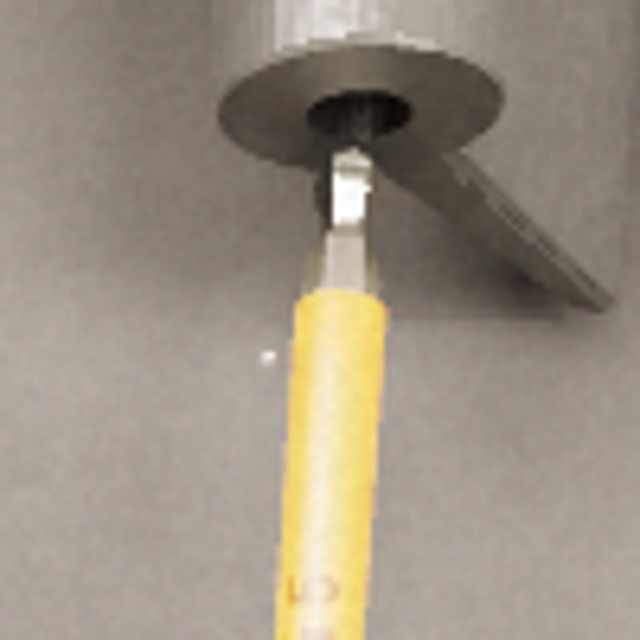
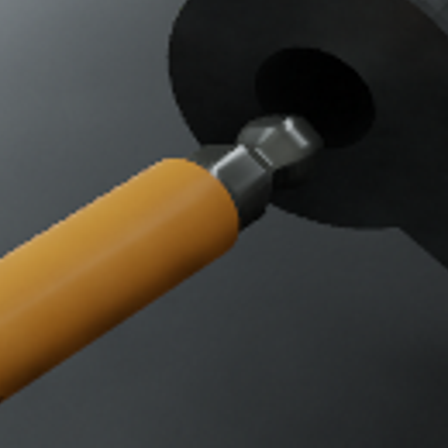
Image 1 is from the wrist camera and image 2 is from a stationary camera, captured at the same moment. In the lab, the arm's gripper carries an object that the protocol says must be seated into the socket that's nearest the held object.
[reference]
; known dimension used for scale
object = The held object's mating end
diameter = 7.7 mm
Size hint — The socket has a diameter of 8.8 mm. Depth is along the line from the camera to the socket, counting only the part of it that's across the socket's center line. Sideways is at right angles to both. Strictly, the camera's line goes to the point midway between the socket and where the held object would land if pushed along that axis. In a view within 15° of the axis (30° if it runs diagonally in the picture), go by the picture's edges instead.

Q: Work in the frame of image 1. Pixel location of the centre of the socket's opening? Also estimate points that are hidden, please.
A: (359, 115)
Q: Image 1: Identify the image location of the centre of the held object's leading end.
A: (350, 160)
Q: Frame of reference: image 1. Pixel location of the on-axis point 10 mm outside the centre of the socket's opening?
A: (358, 252)
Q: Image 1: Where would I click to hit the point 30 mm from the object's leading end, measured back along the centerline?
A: (326, 531)
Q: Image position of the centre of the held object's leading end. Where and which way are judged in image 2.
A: (298, 139)
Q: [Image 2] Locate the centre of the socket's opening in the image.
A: (312, 98)
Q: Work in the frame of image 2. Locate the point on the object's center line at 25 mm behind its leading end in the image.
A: (63, 290)
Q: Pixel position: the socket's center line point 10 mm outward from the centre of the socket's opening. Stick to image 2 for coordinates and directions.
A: (240, 169)
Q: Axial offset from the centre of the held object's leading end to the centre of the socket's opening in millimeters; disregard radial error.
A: 3 mm
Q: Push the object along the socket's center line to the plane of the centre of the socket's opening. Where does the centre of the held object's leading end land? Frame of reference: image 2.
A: (315, 122)
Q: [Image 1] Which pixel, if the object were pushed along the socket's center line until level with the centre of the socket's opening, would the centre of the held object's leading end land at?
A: (351, 126)
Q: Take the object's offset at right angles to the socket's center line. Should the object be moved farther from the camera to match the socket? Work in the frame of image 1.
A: No
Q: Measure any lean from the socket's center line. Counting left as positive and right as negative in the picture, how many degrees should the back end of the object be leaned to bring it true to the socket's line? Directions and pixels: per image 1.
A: -3.7°
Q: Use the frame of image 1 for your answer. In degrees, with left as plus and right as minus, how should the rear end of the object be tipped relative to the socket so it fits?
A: -3.7°
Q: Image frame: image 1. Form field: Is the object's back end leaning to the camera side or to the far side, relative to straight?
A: The back end leans 7.6° to the camera side.
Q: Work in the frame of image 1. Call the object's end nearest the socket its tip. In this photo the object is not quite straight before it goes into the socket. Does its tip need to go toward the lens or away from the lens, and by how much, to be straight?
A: Toward the lens, 7.6°
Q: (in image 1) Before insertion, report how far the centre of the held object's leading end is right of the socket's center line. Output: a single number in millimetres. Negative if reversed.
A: -1
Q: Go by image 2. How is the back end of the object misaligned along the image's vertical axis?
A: Tilted up
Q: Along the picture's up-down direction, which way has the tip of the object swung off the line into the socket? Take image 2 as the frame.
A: Downward
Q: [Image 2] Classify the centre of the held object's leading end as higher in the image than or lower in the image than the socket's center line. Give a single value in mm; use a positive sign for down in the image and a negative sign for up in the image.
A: 1
